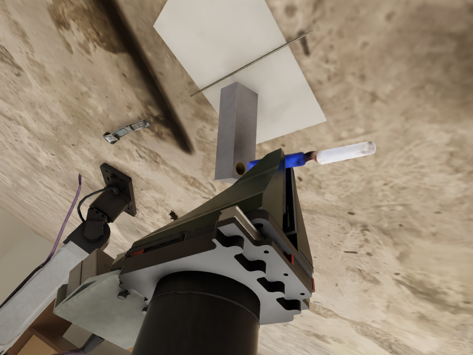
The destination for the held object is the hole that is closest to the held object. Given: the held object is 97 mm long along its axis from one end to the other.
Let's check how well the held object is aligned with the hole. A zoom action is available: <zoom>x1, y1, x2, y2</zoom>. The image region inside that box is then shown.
<zoom>190, 110, 290, 210</zoom>
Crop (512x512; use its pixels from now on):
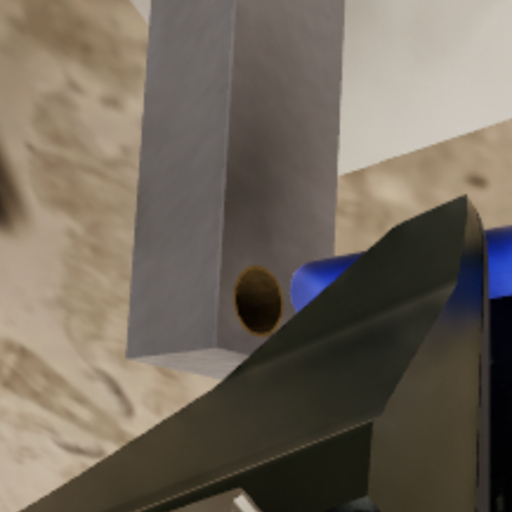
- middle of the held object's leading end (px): [301, 294]
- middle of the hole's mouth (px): [258, 301]
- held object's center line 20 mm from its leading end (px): [401, 276]
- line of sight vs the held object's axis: 50°
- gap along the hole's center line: 12 mm
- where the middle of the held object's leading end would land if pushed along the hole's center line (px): [247, 302]

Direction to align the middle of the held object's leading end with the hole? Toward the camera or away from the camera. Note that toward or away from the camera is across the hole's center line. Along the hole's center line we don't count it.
away

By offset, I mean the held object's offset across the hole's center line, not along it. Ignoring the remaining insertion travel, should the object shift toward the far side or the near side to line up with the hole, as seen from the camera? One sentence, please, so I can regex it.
It should shift toward the far side.
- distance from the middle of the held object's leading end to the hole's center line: 3 mm
